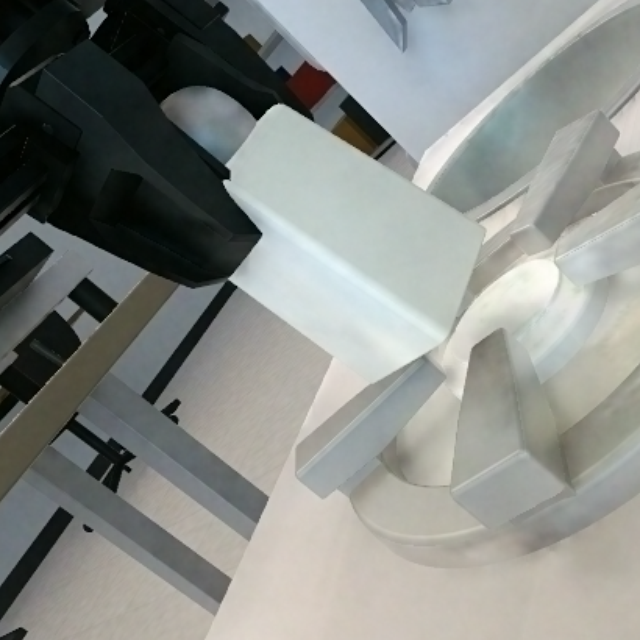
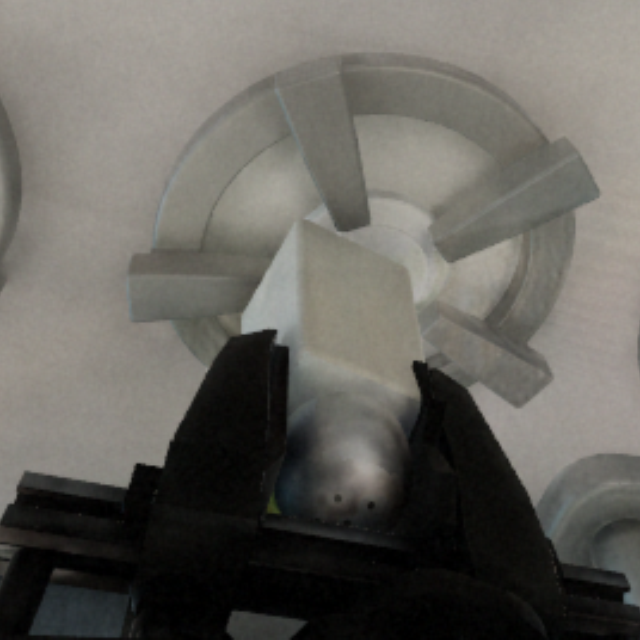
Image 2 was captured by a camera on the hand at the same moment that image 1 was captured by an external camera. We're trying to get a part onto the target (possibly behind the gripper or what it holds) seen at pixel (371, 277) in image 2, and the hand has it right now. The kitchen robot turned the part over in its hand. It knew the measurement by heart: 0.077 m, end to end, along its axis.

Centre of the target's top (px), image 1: (501, 308)
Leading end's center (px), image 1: (427, 308)
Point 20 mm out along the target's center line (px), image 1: (449, 258)
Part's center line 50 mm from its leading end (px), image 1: (254, 191)
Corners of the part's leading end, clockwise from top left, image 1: (412, 285), (490, 225), (448, 341), (369, 387)
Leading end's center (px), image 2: (325, 294)
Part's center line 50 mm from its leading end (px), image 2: (333, 412)
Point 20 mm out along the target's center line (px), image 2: (379, 320)
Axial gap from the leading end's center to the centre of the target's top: 19 mm
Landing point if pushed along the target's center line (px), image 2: (322, 255)
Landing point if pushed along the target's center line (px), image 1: (479, 357)
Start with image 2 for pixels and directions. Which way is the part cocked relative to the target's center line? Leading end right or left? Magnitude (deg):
0 deg
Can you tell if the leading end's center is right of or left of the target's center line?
Left
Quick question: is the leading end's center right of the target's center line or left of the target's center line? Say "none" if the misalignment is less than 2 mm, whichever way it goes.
Left
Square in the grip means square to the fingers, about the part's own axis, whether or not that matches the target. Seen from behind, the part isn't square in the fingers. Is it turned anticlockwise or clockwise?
clockwise
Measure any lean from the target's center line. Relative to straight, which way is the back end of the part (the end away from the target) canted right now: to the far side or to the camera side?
Camera side
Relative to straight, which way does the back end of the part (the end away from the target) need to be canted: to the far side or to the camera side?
Far side
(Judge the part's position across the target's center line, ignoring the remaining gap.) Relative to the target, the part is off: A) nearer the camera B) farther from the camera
A
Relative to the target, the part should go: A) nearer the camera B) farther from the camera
B
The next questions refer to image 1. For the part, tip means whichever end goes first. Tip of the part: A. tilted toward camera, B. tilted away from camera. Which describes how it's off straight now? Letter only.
A
